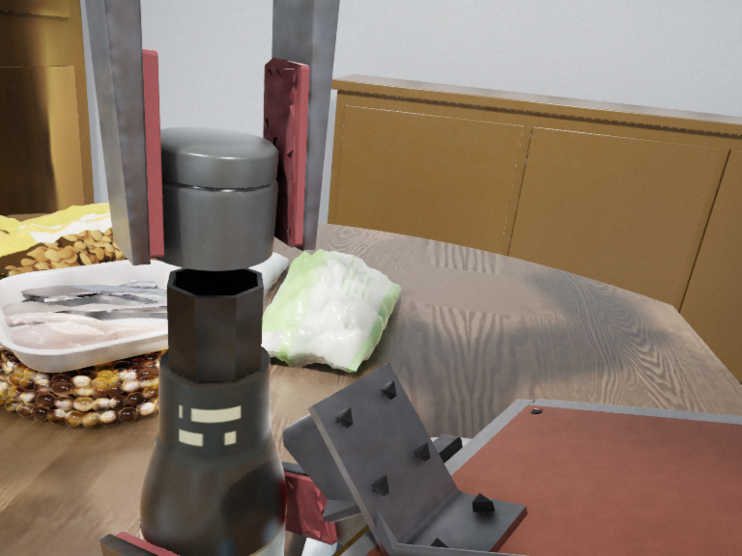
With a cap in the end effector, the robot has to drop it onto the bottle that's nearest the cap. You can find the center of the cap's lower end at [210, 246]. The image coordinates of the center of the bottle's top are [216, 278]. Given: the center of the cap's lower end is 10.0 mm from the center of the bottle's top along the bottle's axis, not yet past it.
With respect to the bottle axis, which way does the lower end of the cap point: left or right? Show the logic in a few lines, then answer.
Lower end at [210, 246]
20 mm back along its center line: [213, 168]
If it were straight, that would be at [210, 167]
The difference has a component of 2.6 px right
At about 4.32 px/mm, that's 2.6 / 4.32 = 0.6 mm
Its upper end leans asin(0.6 / 20) = 2° that way, so its lower end points left
Final answer: left
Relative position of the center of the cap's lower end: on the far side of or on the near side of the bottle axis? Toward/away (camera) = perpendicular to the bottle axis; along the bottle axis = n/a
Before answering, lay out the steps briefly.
Lower end at [210, 246], bottle at [216, 278]
Gap along the axis ≈ 10.0 mm
Pushed straight on, it lands at [210, 282]
Its miss has a component of 3.8 px to the near side
Scale that way ≈ 1.46 px/mm
Offset = 3.8 / 1.46 = 2.6 mm
Final answer: near side
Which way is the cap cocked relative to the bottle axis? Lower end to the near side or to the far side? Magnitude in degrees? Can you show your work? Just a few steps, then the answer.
Lower end at [210, 246]
20 mm back along its center line: [213, 168]
If it were straight, that would be at [210, 167]
The difference has a component of 0.7 px to the near side
At about 0.87 px/mm, that's 0.7 / 0.87 = 0.8 mm
Its upper end leans asin(0.8 / 20) = 2° that way, so its lower end points to the far side
Final answer: 2 degrees to the far side
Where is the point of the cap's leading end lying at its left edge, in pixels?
[145, 243]
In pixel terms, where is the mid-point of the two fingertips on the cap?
[216, 241]
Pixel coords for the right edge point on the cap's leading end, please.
[273, 248]
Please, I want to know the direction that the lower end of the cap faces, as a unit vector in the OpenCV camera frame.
[-0.14, 0.91, 0.39]
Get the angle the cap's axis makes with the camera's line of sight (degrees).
69
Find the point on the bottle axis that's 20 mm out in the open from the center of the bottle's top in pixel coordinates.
[216, 205]
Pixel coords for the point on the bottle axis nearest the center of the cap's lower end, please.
[216, 242]
